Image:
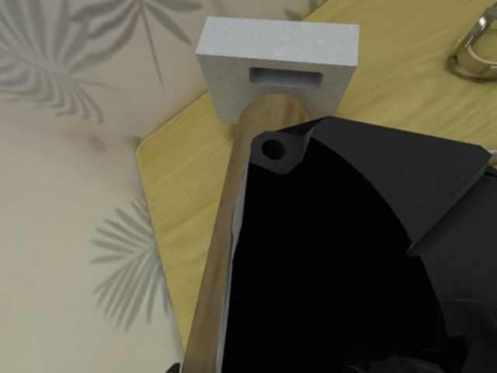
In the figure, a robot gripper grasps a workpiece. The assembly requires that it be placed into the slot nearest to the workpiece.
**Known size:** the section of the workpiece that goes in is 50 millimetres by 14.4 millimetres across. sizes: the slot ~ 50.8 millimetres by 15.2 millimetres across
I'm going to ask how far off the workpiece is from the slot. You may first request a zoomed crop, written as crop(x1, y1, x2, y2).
crop(250, 40, 390, 180)
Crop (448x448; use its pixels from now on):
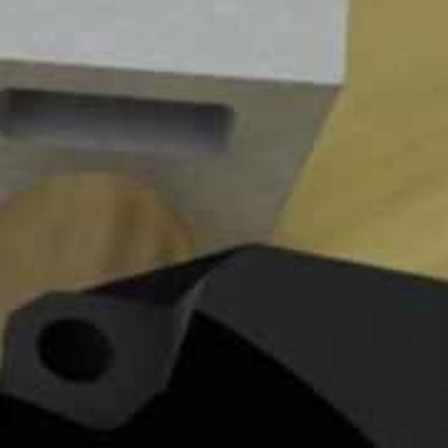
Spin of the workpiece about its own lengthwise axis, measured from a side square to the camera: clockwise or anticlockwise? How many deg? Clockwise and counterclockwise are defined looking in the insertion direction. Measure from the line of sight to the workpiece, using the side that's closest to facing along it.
Anticlockwise, 5.6 degrees
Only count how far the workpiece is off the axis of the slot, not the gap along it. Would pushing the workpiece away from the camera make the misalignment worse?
Yes
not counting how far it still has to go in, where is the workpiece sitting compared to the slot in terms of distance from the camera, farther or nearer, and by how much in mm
farther, 7.0 mm
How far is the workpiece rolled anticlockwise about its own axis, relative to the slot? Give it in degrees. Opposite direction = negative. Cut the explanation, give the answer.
+2.3
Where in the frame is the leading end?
(95, 189)
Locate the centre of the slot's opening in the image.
(111, 124)
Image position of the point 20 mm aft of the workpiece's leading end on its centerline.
(82, 266)
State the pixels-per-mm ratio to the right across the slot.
4.6
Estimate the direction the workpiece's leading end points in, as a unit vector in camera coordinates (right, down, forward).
[0.18, -0.94, 0.30]
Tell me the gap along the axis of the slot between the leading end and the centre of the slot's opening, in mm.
11.9 mm
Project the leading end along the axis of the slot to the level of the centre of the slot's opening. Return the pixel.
(102, 147)
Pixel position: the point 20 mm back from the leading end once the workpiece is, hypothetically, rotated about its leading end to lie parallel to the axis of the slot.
(81, 266)
